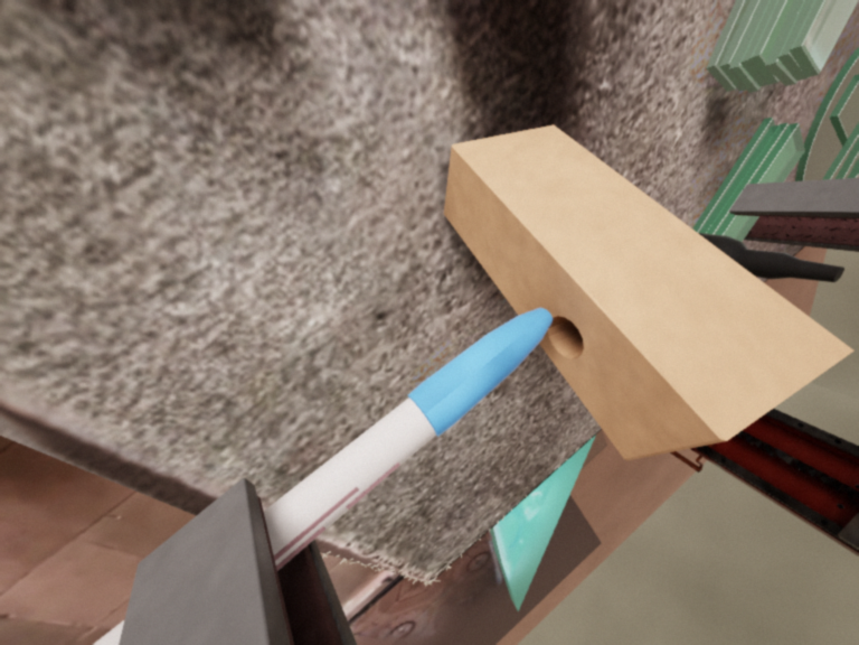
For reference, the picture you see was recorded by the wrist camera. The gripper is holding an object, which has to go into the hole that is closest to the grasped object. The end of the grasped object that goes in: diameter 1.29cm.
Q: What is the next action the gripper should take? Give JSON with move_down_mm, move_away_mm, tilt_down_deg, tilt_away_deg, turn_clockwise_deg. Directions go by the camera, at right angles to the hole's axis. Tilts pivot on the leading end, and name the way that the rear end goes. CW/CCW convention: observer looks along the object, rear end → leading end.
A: {"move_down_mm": 8.8, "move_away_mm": 3.8, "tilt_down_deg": -14, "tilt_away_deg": 0, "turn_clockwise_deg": 0}
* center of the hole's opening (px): [564, 337]
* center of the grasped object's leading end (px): [546, 313]
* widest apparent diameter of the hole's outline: 47 px
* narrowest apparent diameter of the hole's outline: 29 px
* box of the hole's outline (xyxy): [548, 315, 583, 359]
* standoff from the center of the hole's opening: 4.6 mm
